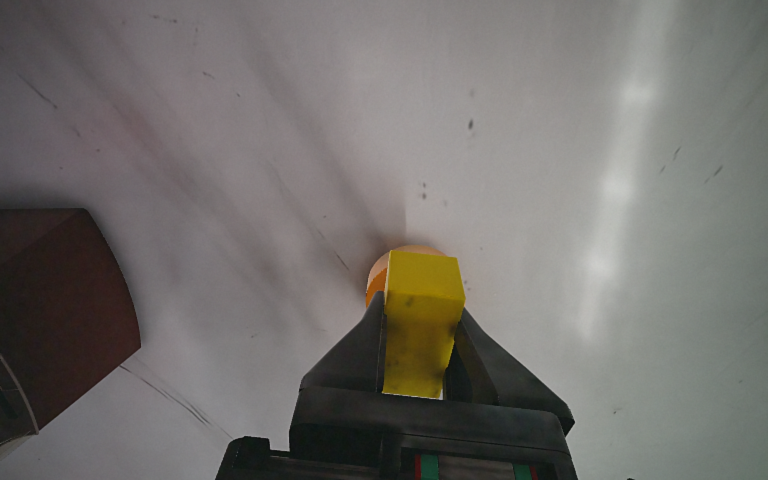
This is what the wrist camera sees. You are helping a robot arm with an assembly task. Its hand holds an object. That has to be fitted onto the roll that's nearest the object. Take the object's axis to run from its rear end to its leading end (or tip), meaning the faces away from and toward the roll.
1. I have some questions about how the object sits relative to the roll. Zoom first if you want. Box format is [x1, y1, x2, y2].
[300, 140, 530, 370]
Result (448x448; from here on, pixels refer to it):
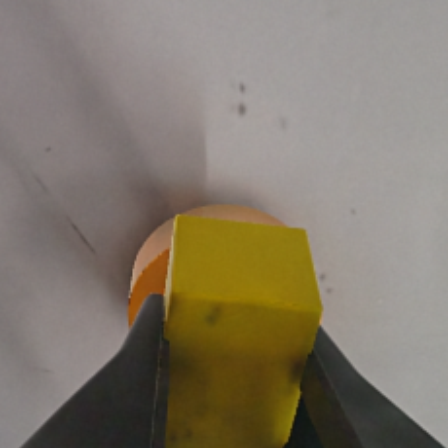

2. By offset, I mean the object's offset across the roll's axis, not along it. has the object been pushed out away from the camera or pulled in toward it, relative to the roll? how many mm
pulled in toward the camera, 9.8 mm

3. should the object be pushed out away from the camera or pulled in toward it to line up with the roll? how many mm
pushed out away from the camera, 9.8 mm

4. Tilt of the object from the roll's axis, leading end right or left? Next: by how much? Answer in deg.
0°

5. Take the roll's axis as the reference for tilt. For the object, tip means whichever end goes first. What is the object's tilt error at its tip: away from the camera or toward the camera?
The tip is off by 3° toward the camera.

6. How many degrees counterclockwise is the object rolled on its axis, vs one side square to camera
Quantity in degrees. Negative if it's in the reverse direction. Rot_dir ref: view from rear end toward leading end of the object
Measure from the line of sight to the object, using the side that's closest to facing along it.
-10
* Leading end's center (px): [222, 320]
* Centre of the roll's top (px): [224, 317]
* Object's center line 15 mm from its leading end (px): [224, 362]
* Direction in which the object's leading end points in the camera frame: [0.04, -0.50, 0.86]
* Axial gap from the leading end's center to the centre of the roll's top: 14.5 mm
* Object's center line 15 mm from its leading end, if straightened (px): [224, 359]
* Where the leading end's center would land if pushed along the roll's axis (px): [221, 286]
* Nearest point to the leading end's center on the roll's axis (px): [226, 352]
